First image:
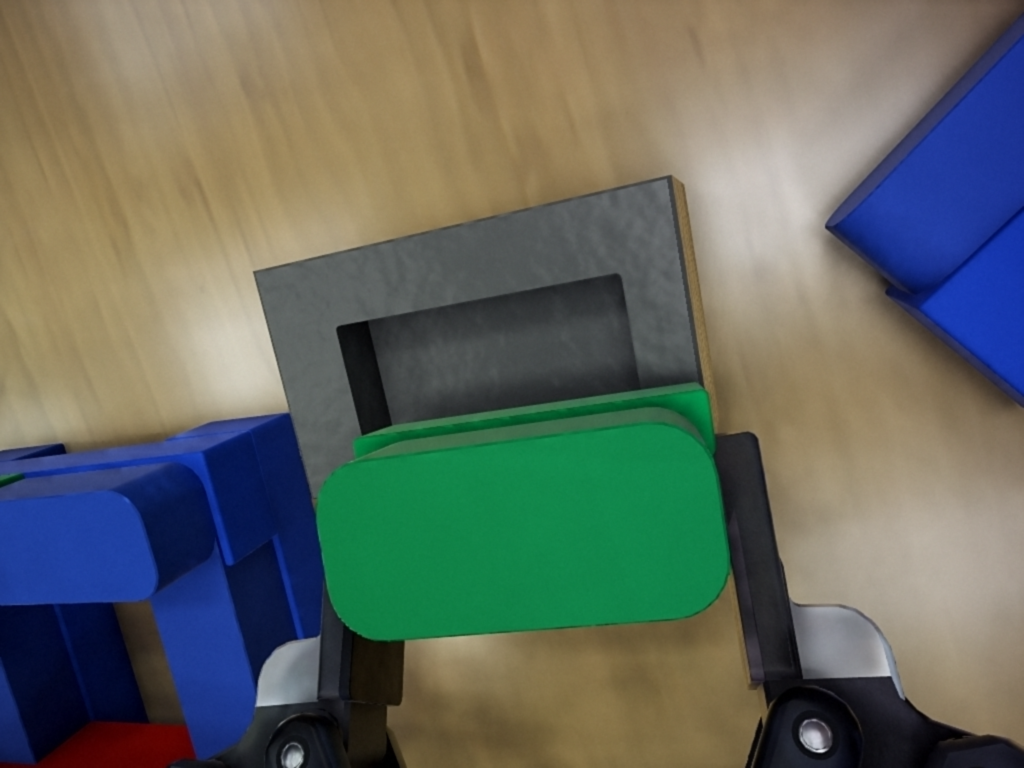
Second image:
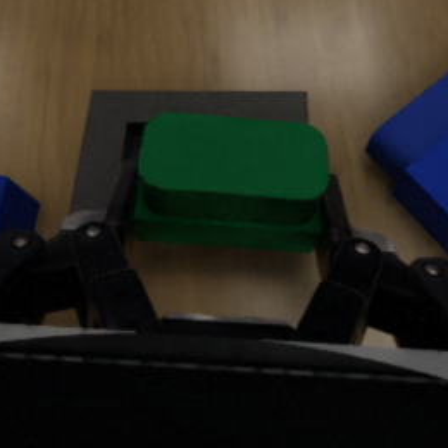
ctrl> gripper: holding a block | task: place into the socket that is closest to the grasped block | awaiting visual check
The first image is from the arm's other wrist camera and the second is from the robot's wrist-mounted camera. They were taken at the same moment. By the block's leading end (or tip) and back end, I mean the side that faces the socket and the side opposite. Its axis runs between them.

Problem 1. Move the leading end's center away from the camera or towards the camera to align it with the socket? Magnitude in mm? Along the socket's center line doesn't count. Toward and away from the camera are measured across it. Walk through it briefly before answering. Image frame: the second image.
The second image: leading end at (226, 206), socket at (199, 159)
The first image: leading end at (549, 481), socket at (483, 377)
Let g be the gap along the axis, d the offset away from the second image's camera, and s the offset to the right in the second image
s ≈ 5.3 mm
In the second image it looks -19.5 mm out along the axis: 0.38 g + 0.93 d - 0.03 s = -19.5
In the first image it looks 0.1 mm out along the axis: 0.4 g - 0.07 d - 0.92 s = 0.1
Solving: g = 8.2 mm, d = -24.2 mm
Final answer: 24.2 mm away
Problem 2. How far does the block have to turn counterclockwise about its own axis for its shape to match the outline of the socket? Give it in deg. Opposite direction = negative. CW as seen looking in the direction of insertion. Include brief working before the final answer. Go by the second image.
Across its leading end, its midline runs from (141, 199) to (310, 212)
Matched to the socket, that would run from (141, 200) to (310, 212)
So it's rolled about 0°
Final answer: 0
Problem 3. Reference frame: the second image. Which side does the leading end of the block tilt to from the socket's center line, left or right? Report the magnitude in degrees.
10° left
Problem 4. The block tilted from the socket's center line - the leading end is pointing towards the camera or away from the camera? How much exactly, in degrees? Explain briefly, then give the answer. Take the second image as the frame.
Leading end at (226, 206)
30 mm back along its center line: (232, 168)
If it were straight, that would be at (220, 179)
The difference has a component of 8.1 px away from the camera
At about 2.91 px/mm, that's 8.1 / 2.91 = 2.8 mm
Its back end leans asin(2.8 / 30) = 5° that way, so its leading end points towards the camera
Final answer: 5° towards
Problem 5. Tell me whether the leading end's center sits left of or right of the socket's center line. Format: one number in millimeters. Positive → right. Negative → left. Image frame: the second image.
5.3
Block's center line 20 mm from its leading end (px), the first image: (532, 505)
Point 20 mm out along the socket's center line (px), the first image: (447, 400)
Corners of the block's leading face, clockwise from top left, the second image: (147, 162), (308, 175), (312, 253), (135, 240)
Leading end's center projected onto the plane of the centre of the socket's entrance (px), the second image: (228, 212)
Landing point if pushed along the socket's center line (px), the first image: (559, 467)
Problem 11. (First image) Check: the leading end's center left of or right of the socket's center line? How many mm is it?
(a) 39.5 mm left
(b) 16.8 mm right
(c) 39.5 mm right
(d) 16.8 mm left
b
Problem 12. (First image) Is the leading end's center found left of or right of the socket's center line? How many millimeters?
16.8 mm right
